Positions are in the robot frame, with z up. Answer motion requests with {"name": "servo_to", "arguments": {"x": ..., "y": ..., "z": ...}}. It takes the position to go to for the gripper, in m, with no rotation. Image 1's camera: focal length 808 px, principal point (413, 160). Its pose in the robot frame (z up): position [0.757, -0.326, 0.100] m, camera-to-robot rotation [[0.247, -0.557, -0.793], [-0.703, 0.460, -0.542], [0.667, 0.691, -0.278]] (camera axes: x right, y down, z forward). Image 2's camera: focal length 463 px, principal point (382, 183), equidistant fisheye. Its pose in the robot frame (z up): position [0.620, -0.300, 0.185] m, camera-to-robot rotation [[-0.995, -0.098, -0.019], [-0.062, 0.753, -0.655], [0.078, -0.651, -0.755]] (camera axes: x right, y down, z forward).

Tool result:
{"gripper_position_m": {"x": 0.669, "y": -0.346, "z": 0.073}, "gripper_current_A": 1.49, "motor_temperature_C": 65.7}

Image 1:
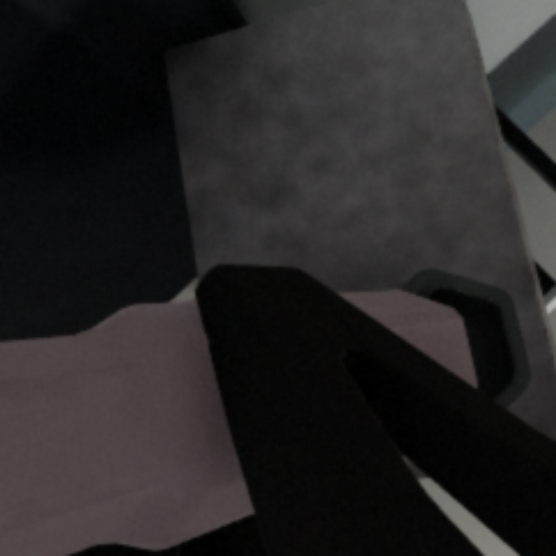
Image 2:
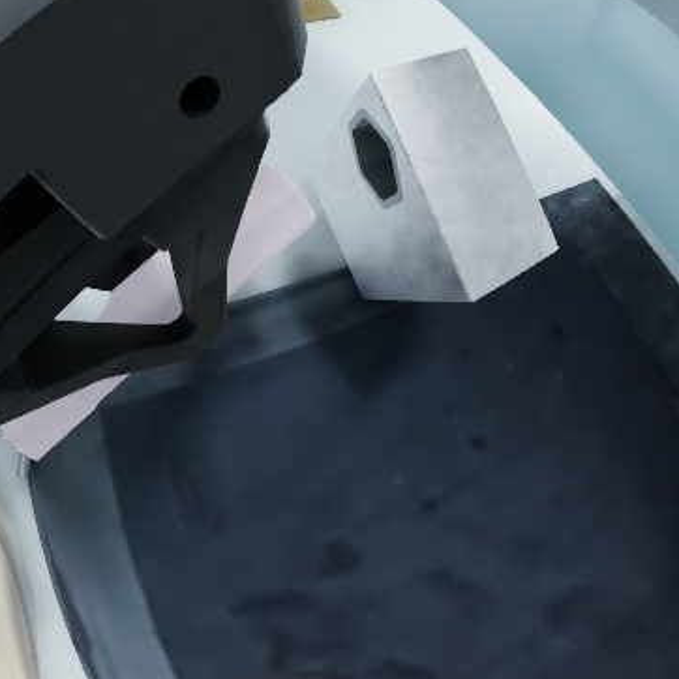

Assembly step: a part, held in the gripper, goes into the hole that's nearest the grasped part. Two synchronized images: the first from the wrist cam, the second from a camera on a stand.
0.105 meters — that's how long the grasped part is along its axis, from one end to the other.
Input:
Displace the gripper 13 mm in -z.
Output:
{"name": "servo_to", "arguments": {"x": 0.669, "y": -0.346, "z": 0.060}}
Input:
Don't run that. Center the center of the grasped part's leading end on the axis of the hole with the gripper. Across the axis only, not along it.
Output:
{"name": "servo_to", "arguments": {"x": 0.669, "y": -0.347, "z": 0.073}}
